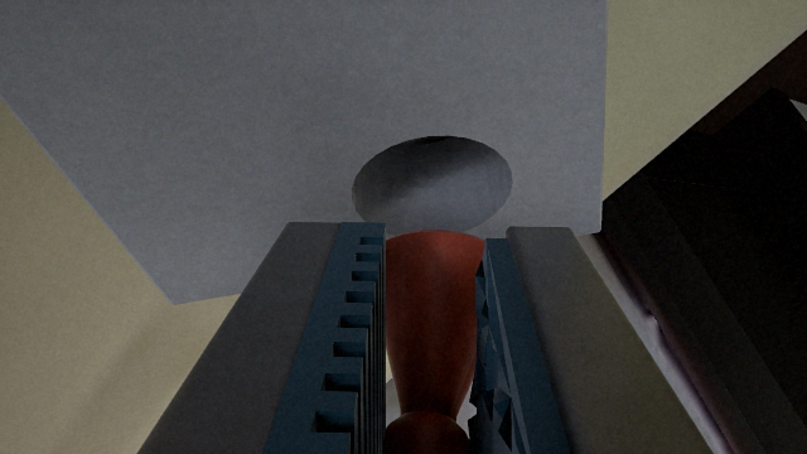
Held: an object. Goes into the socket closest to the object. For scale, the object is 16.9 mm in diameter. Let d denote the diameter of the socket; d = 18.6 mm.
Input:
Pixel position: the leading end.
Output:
(441, 269)

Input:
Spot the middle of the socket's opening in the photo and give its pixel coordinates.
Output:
(432, 191)

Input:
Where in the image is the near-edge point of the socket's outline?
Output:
(424, 136)

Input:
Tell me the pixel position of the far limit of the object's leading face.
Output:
(447, 306)

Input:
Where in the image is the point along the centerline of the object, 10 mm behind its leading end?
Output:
(434, 352)

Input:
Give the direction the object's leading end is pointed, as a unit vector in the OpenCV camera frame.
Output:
[0.11, -0.83, 0.55]

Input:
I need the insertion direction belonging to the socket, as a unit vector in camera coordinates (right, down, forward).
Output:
[-0.08, -0.80, 0.59]

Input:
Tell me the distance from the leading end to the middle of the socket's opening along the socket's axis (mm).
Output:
9.8

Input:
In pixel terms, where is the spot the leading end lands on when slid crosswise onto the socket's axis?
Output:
(441, 261)

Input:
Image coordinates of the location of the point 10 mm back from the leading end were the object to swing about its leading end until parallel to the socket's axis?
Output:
(452, 350)

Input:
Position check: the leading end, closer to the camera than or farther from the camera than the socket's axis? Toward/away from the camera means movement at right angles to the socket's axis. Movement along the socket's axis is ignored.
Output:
farther

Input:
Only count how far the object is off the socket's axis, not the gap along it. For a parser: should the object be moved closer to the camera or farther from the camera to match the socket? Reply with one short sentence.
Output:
It should be moved closer to the camera.

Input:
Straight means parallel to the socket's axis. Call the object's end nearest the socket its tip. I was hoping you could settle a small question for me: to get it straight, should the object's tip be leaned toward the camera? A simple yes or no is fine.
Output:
No

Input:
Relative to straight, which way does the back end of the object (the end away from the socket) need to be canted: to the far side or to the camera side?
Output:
Camera side
